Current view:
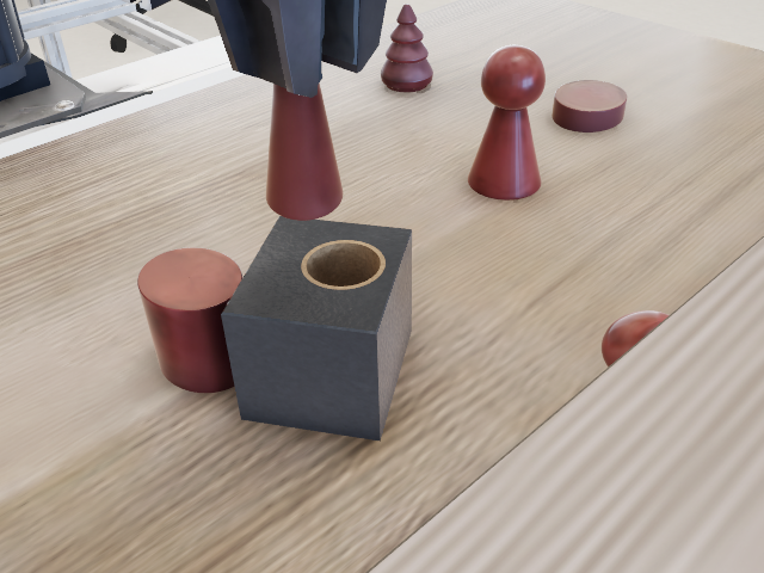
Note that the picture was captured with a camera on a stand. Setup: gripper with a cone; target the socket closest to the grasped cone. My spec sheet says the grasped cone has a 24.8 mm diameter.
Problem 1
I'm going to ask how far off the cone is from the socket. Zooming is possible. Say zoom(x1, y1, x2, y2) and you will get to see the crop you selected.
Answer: zoom(150, 50, 460, 360)
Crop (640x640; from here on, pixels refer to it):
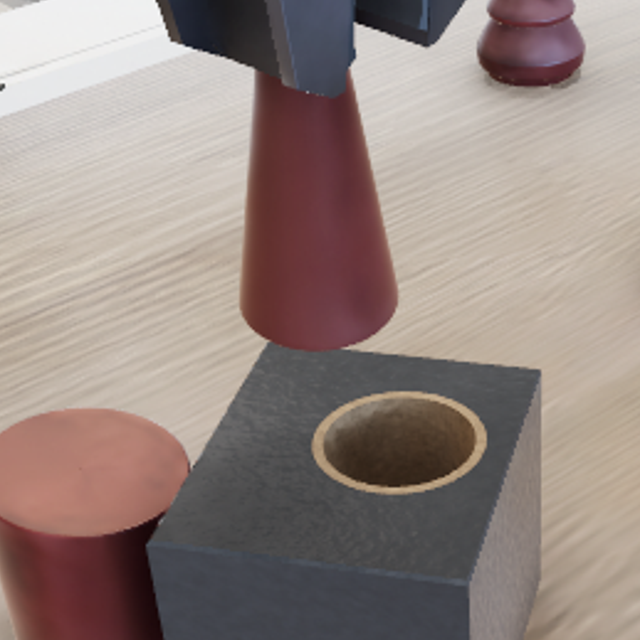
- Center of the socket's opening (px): (399, 440)
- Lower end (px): (319, 298)
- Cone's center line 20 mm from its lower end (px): (311, 195)
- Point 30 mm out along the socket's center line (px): (389, 285)
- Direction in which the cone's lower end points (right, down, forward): [-0.02, 0.67, 0.74]
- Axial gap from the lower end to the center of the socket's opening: 28.6 mm
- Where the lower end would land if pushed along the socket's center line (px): (333, 446)

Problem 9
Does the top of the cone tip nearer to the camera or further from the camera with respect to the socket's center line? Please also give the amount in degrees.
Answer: 10 deg nearer

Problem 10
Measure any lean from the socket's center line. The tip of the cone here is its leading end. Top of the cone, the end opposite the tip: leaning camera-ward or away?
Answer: Camera-ward

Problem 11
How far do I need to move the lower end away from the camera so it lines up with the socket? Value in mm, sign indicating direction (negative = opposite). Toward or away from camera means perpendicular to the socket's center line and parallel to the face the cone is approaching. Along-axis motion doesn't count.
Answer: +0.2
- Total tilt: 10 deg
